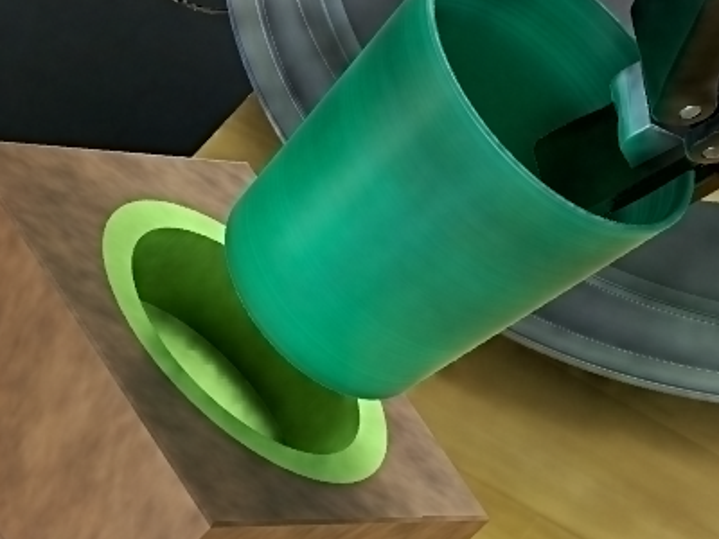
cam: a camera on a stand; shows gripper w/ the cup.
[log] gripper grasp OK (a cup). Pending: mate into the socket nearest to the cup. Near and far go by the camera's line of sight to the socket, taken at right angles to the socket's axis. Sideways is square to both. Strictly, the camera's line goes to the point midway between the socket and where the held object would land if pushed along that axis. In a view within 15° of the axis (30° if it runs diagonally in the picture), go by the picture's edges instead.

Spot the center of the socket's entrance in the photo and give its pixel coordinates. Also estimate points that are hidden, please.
(247, 339)
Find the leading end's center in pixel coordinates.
(318, 298)
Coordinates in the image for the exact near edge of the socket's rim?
(200, 386)
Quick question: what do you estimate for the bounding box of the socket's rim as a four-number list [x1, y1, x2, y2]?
[132, 227, 359, 454]
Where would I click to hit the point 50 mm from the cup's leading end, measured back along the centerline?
(464, 171)
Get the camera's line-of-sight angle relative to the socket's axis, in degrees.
64°
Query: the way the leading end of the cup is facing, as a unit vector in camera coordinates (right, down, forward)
[-0.63, 0.55, 0.55]
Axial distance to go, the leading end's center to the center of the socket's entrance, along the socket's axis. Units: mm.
21.2 mm
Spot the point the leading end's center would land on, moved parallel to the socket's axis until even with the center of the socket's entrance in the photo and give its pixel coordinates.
(258, 359)
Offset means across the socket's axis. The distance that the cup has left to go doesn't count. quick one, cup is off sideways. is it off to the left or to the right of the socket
to the right
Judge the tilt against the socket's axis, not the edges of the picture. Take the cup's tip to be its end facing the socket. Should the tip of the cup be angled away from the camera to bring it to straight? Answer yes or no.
no
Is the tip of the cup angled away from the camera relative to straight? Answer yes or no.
yes
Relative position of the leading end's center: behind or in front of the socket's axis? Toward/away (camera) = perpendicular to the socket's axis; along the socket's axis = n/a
In front
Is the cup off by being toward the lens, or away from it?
Toward the lens, 3.0 mm.
